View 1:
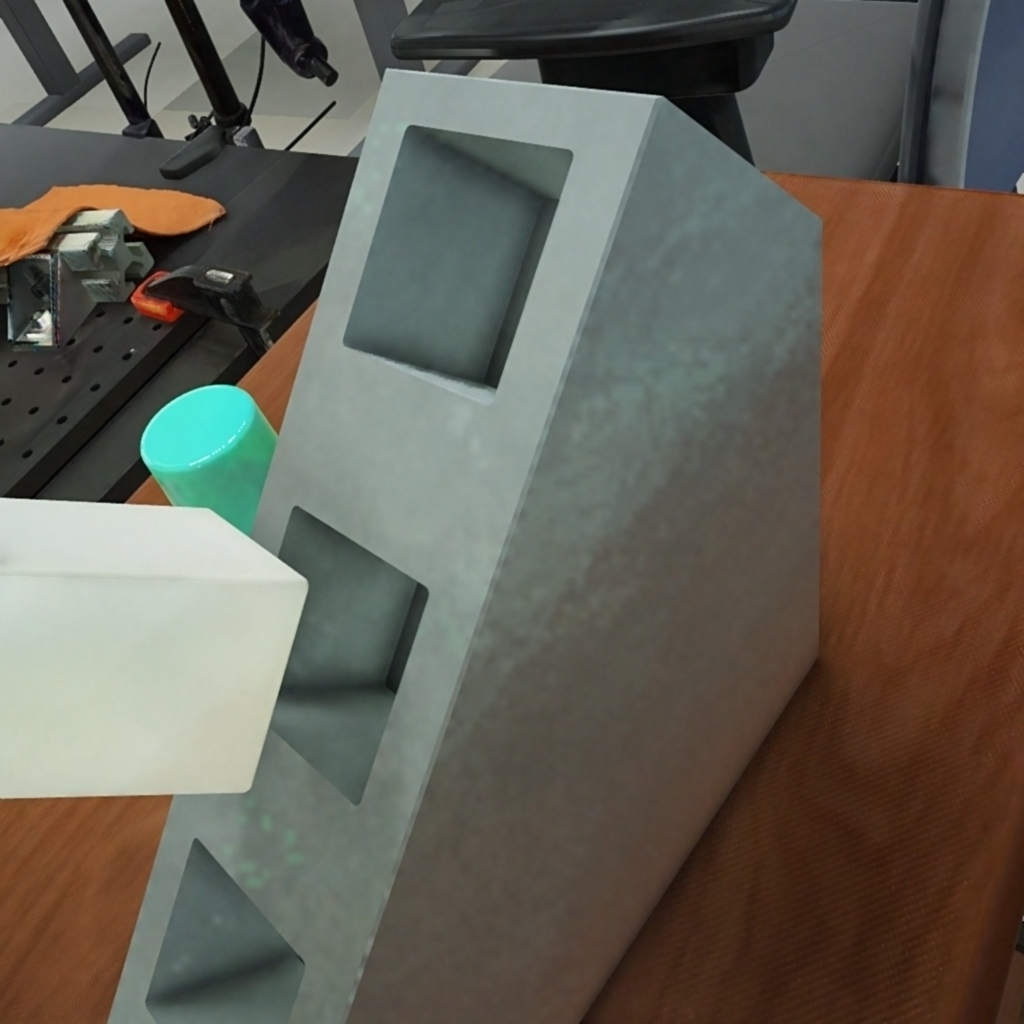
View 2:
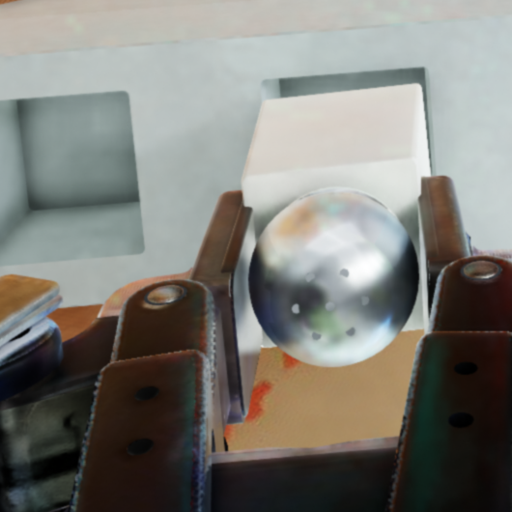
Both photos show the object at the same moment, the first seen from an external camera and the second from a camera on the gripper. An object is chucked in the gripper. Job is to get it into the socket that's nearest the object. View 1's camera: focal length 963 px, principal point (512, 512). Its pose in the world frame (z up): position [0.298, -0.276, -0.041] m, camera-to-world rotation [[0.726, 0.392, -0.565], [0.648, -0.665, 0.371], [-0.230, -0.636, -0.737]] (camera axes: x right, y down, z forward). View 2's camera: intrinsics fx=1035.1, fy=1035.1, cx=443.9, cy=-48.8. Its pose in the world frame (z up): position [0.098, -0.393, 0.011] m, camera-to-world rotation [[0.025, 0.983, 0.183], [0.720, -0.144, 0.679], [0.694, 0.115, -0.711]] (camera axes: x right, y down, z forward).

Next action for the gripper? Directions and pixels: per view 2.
Tilt the object's rear end 4° to the far side, pivoting on its leading end. Move the object 2 mm to the far side. Then guide it straight in.
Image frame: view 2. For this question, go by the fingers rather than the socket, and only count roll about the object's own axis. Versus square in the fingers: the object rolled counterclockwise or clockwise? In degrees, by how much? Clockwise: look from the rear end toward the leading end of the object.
2° counterclockwise
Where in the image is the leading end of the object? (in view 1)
(229, 642)
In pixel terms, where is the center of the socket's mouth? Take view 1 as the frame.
(324, 648)
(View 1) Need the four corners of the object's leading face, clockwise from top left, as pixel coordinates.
(209, 506), (312, 581), (251, 795), (159, 692)
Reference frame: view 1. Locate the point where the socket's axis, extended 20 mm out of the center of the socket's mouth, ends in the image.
(223, 651)
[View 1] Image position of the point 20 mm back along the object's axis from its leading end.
(105, 640)
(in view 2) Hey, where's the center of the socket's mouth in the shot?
(351, 154)
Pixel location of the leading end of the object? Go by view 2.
(350, 169)
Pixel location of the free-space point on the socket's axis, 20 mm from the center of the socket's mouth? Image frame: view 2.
(348, 182)
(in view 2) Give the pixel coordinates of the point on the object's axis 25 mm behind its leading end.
(345, 200)
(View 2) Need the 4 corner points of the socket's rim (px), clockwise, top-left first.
(259, 79), (428, 66), (440, 227), (274, 242)
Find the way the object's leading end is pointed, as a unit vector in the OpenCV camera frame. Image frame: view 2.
[-0.06, -0.03, 1.00]
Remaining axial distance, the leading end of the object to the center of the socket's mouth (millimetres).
18 mm
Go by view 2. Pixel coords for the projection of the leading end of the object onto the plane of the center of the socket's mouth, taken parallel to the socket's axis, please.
(352, 145)
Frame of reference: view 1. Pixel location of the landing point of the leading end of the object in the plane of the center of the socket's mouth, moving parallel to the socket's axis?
(317, 640)
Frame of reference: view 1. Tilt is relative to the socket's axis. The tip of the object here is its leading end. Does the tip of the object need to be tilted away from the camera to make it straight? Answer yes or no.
yes
